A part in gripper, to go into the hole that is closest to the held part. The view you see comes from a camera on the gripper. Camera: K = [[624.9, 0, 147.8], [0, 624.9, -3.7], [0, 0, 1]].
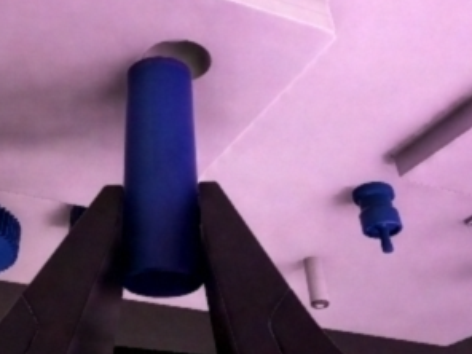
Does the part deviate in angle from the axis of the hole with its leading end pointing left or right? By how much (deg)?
0°

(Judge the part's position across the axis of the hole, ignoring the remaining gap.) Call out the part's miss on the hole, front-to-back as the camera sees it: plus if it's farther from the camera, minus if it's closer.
+3.3 mm

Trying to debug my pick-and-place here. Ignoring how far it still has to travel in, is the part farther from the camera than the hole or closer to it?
Farther
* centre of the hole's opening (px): (176, 62)
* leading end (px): (159, 74)
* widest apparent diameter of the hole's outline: 69 px
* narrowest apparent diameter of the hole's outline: 43 px
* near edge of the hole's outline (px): (175, 40)
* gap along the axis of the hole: 1.0 mm
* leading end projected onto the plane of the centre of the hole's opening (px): (159, 71)
